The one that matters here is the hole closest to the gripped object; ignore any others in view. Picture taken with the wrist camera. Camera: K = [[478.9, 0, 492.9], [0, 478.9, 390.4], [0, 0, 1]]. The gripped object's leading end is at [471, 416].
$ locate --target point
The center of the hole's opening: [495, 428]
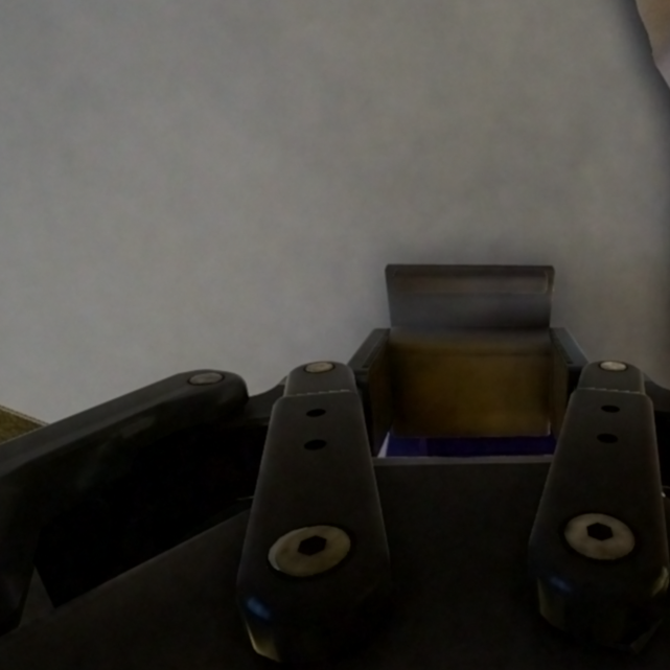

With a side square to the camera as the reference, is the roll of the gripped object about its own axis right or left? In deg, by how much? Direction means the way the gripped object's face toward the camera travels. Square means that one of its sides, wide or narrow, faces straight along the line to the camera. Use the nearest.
Right, 1°
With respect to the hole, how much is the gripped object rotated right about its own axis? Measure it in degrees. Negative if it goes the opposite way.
0
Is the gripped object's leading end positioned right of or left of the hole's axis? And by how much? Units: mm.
Left, 7.2 mm
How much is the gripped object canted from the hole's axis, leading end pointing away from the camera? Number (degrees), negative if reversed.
-5
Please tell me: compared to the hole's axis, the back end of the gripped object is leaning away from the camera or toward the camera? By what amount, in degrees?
Away, 5°
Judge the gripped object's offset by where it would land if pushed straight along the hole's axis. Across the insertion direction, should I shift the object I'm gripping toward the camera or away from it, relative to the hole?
I should shift it toward the camera.
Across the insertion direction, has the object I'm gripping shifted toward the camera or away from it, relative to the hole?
It has shifted away from the camera.
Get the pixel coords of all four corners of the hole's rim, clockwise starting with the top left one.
[422, 406], [564, 403], [576, 453], [418, 457]
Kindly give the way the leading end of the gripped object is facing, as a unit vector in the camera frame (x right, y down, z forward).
[-0.03, 0.81, 0.58]
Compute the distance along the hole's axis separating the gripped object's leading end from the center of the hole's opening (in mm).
3.1 mm
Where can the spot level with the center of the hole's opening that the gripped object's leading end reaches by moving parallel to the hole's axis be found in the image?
[471, 424]
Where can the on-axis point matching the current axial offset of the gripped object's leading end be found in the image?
[496, 421]
